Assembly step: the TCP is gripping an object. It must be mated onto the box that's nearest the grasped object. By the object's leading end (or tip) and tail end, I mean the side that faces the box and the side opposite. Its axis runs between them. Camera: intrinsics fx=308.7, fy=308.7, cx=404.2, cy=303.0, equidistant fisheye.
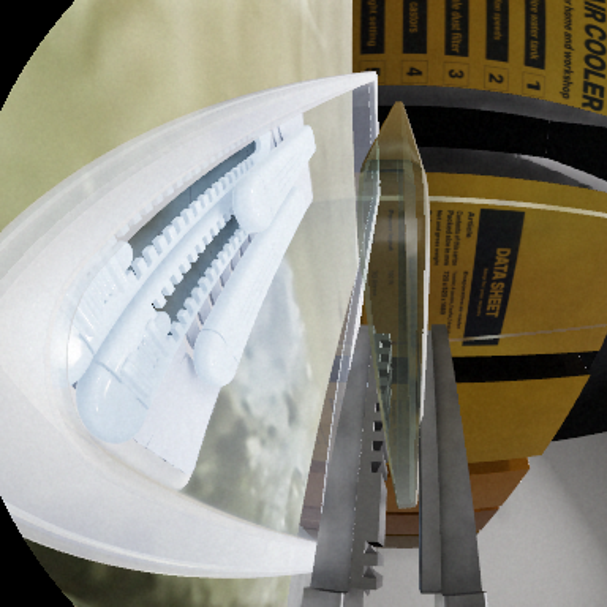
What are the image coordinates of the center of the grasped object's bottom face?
(394, 208)
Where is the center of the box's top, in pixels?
(356, 199)
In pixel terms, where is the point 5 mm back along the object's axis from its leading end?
(403, 208)
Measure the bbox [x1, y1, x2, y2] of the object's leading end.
[350, 101, 398, 513]
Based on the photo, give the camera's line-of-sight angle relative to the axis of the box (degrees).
81.4 deg
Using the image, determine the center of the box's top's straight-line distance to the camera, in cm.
15.3 cm
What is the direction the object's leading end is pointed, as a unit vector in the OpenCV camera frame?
[-1.00, 0.02, 0.00]
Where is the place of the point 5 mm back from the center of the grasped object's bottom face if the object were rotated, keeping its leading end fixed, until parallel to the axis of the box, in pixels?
(403, 208)
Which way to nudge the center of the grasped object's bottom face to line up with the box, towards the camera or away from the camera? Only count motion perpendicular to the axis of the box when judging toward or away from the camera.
towards
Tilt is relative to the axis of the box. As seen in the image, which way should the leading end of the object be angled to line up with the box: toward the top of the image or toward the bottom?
top
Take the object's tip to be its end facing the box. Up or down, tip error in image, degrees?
Down 1.8°
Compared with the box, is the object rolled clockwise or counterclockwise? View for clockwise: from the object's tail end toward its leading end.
clockwise
